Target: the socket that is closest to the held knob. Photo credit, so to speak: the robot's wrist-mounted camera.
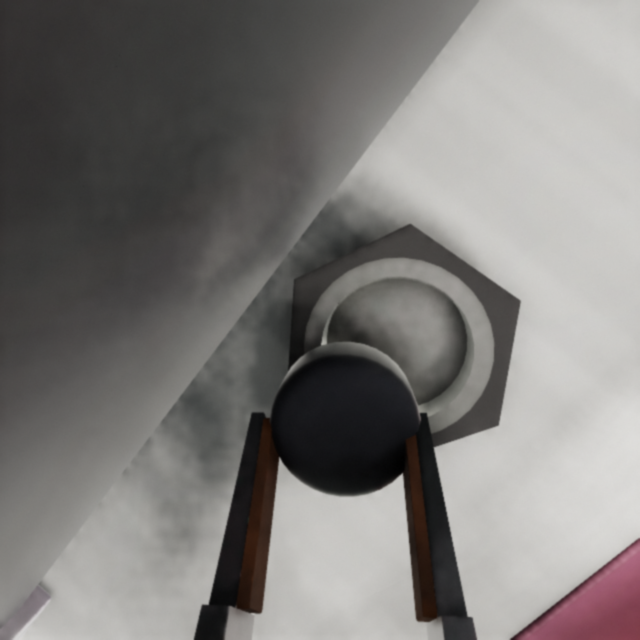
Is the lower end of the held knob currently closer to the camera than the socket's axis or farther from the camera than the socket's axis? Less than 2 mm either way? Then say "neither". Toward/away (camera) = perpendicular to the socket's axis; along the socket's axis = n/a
Farther
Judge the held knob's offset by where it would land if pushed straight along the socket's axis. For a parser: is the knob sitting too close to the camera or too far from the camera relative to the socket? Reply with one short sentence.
It is too far from the camera.
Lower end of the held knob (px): (345, 405)
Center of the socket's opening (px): (395, 352)
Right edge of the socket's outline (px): (472, 364)
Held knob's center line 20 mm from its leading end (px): (343, 433)
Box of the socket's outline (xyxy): [321, 276, 474, 422]
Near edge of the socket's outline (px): (407, 277)
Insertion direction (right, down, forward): [0.17, -0.18, 0.97]
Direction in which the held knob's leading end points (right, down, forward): [0.09, -0.19, 0.98]
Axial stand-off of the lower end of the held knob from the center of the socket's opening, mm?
Hard to tell from nearly end-on: probably 0 to 14 mm. A side view would settle it.
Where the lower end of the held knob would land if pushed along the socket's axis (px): (347, 397)
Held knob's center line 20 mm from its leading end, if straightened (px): (337, 433)
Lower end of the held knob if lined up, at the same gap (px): (395, 358)
